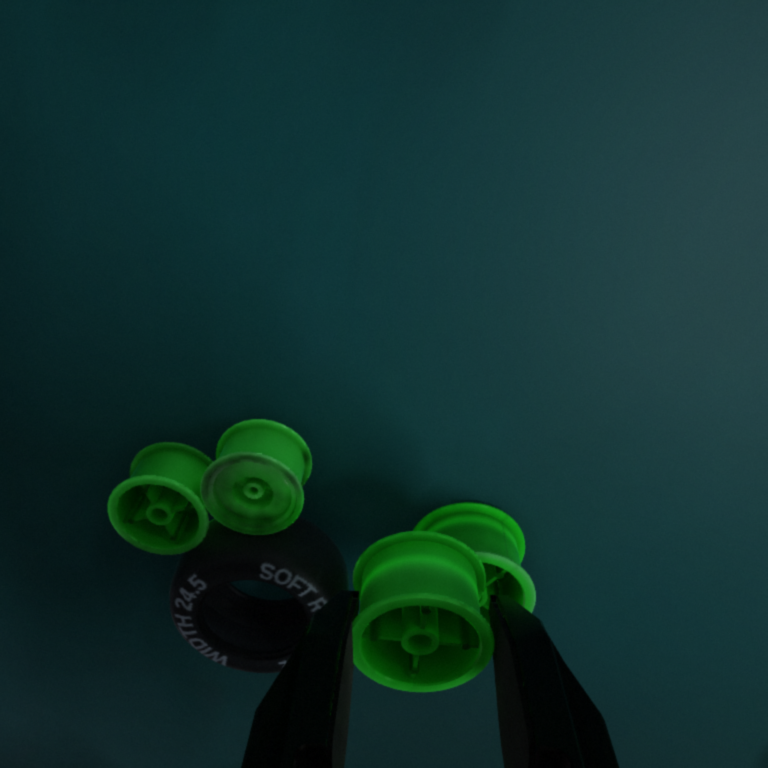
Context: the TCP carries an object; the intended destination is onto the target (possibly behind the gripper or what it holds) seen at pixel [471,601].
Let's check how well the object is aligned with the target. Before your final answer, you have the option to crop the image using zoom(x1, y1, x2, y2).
zoom(220, 290, 630, 700)
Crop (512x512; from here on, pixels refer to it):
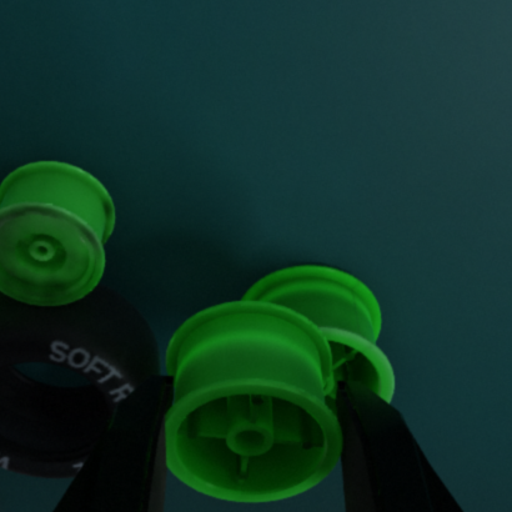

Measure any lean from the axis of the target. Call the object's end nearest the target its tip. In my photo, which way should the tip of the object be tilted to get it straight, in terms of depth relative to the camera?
Away from the camera

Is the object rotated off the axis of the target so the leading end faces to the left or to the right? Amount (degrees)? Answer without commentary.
0.4 degrees left

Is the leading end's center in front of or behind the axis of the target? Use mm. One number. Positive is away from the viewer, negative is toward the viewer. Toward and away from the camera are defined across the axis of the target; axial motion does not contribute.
-11.0

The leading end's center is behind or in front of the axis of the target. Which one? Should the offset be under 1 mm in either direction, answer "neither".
in front
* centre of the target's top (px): x=314, y=388
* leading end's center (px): x=248, y=360
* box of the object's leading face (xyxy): [166, 299, 331, 415]
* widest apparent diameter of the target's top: 161 px
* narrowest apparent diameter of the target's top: 114 px
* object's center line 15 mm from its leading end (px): x=249, y=421
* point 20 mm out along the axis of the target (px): x=322, y=469
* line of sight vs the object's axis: 47.3 degrees
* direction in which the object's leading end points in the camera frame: [0.03, -0.51, 0.86]
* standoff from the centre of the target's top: 2.2 mm
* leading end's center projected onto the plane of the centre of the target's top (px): x=248, y=352
